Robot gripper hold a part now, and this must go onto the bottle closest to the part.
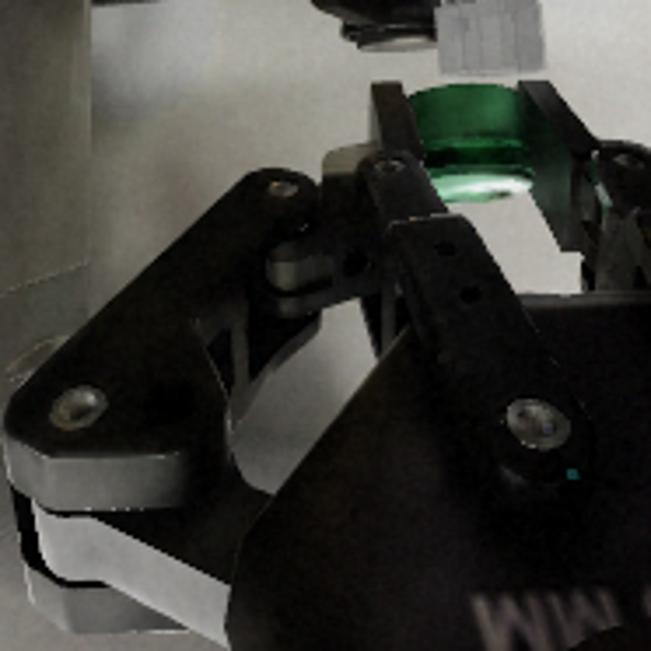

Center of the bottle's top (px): [493, 74]
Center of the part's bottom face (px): [457, 105]
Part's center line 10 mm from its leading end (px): [462, 147]
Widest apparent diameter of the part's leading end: 132 px
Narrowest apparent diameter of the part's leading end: 43 px
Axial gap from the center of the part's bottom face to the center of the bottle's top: 6.9 mm
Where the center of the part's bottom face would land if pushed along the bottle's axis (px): [455, 76]
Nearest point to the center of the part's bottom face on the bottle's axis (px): [496, 103]

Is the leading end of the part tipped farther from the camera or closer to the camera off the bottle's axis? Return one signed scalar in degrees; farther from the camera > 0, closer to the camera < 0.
17

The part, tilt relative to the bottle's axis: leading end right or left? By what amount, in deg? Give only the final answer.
3 degrees left

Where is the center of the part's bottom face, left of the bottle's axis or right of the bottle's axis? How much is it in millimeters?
8.9 mm left
